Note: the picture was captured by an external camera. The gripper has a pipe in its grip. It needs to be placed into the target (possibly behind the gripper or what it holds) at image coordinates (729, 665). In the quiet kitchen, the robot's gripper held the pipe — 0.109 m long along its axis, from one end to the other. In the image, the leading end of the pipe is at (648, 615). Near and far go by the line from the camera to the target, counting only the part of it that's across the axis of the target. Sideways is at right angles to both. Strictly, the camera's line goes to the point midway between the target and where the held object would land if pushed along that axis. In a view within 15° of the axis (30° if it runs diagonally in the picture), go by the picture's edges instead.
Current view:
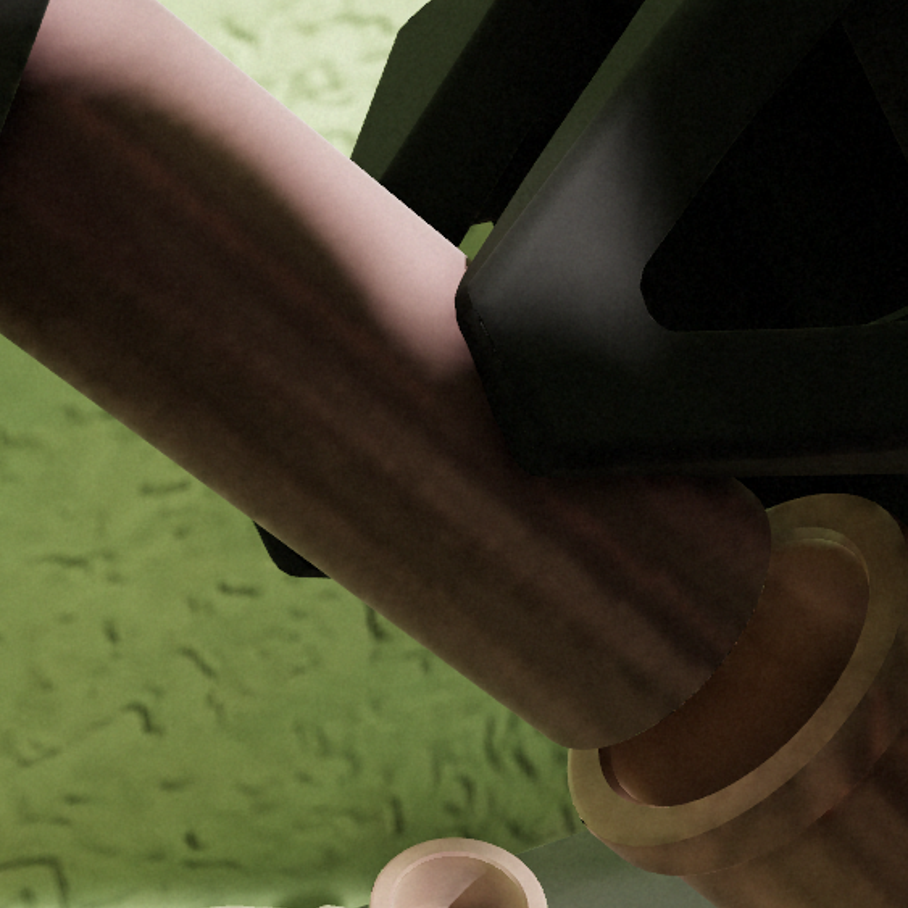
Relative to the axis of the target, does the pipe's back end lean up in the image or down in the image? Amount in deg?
3° down
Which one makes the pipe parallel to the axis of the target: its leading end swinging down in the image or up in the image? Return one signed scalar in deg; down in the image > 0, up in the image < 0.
3
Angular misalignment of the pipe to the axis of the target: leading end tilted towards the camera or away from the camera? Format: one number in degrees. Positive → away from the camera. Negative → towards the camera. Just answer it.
2
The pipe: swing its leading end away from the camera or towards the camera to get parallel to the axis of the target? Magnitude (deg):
2° towards
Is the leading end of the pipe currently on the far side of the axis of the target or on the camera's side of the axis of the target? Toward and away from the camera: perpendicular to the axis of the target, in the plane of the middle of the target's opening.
Camera's side
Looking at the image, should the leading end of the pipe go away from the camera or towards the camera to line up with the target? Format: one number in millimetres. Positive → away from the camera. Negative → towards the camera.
1
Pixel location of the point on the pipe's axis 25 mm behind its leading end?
(436, 450)
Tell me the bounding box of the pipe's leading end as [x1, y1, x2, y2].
[530, 483, 773, 751]
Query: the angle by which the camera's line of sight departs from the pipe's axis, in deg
57
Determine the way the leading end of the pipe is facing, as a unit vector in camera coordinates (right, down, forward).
[0.76, 0.50, 0.42]
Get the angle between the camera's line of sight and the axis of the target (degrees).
58
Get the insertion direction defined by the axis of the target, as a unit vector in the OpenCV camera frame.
[0.74, 0.55, 0.39]
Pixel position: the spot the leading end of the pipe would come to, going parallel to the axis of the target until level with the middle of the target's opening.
(725, 683)
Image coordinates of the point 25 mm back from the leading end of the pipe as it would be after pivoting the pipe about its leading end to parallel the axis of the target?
(441, 435)
